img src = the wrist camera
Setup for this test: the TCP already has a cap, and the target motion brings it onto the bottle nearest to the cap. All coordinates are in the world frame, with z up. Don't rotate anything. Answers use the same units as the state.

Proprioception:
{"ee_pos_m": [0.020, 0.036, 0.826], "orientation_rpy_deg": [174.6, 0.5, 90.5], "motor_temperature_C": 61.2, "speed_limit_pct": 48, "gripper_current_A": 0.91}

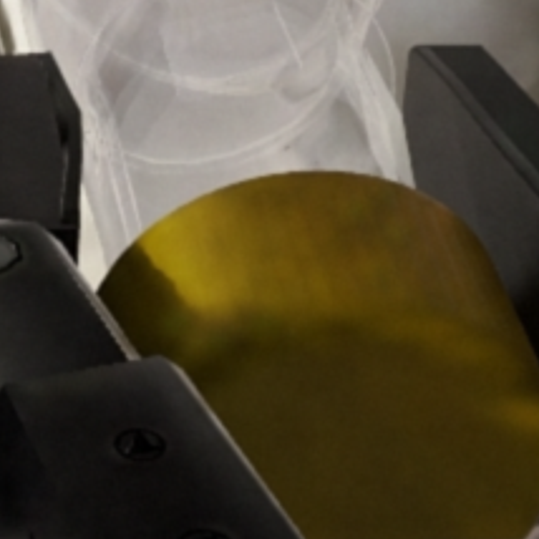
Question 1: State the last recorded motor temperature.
61.2 C
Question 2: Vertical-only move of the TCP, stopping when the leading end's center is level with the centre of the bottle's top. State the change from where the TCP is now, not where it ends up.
[0.000, 0.000, -0.020]
